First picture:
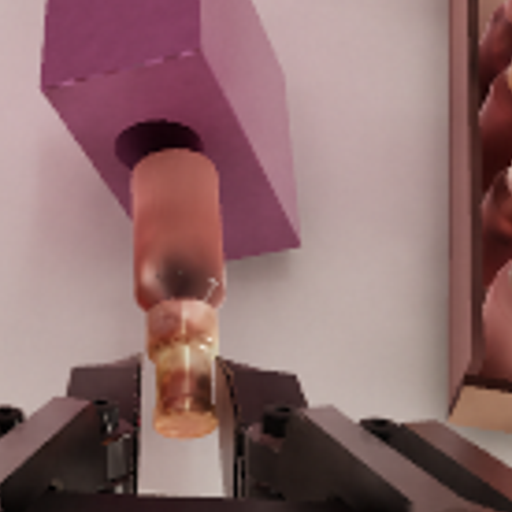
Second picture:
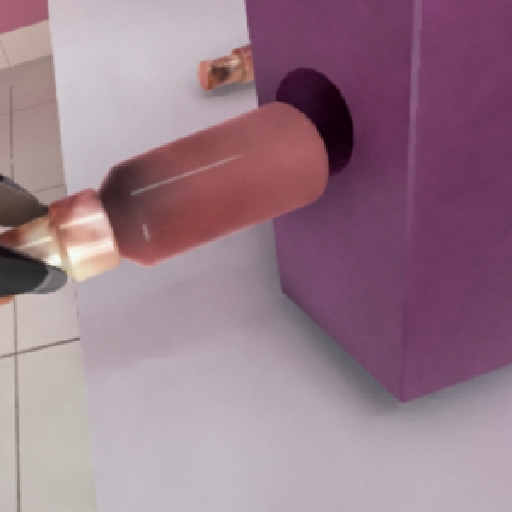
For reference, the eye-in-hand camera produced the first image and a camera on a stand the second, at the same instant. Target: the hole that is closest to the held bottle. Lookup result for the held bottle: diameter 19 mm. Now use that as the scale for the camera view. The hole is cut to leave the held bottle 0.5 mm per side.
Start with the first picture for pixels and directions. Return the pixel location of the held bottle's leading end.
(174, 170)

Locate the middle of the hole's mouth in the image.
(158, 148)

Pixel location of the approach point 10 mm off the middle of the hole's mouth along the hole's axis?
(158, 184)

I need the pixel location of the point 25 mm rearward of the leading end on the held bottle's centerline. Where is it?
(178, 269)

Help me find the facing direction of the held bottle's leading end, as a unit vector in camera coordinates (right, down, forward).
[-0.03, -0.77, 0.64]

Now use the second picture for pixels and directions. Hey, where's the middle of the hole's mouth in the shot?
(309, 123)

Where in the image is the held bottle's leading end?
(294, 150)

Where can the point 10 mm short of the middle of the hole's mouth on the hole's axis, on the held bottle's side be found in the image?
(257, 142)

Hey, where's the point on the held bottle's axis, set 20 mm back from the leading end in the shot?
(188, 191)

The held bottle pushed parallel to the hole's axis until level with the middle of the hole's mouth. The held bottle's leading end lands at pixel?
(321, 140)

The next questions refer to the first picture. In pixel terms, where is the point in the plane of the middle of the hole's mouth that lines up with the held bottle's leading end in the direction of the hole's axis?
(173, 152)

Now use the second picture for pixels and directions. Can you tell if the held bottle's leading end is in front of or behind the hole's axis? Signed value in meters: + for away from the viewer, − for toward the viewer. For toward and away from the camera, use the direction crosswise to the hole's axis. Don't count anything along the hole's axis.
-0.0013

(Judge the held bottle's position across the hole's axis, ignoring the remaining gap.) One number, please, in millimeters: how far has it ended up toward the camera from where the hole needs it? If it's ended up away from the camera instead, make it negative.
+1.3 mm

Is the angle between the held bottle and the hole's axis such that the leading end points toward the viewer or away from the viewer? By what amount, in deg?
0°

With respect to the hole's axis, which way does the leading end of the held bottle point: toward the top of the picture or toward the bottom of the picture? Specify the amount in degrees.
up, 1°

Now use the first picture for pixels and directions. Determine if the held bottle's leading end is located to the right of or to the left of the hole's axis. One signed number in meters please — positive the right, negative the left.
0.0034

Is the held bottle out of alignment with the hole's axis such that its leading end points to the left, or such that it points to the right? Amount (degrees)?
left, 1°
